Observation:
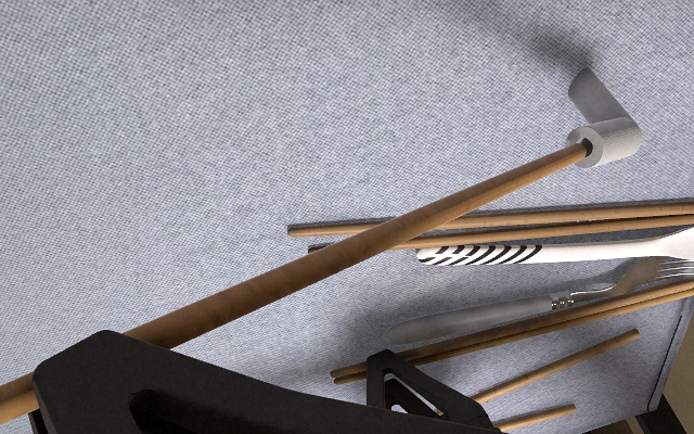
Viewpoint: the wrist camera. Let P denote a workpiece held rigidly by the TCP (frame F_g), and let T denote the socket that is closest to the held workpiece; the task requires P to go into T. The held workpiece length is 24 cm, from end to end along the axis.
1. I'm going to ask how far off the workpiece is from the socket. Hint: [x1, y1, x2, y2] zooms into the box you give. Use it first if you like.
[510, 90, 620, 200]
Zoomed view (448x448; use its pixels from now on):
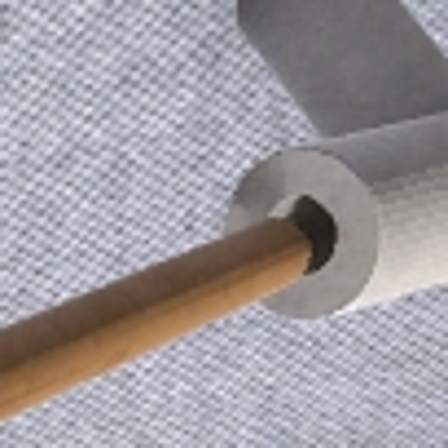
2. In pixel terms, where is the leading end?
(278, 251)
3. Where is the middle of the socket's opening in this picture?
(300, 234)
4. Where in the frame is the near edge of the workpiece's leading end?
(311, 242)
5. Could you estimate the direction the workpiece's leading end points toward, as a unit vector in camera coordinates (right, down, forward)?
[0.64, -0.24, 0.73]
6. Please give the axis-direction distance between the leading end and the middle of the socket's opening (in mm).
3.6 mm
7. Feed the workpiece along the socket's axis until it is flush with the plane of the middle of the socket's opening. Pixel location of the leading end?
(298, 246)
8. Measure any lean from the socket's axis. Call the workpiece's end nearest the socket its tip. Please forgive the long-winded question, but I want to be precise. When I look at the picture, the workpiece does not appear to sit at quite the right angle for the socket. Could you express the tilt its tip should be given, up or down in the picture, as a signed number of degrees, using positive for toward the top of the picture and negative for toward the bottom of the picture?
-4°
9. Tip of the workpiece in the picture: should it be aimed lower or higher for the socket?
lower
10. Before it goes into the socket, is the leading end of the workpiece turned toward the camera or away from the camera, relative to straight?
away
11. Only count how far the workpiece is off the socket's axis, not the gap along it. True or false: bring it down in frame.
False
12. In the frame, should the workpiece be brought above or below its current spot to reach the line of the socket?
Above
